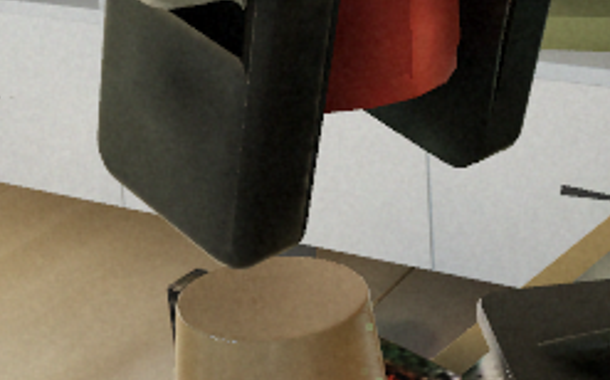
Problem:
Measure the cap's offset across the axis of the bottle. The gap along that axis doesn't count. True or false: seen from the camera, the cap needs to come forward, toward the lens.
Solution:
True

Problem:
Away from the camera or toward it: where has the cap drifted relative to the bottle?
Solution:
Away from it

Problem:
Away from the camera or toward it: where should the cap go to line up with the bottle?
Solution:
Toward it

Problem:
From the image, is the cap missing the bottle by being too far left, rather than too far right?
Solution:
No

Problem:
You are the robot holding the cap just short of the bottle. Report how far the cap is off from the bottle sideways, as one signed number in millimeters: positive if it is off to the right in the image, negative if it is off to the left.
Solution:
+6 mm
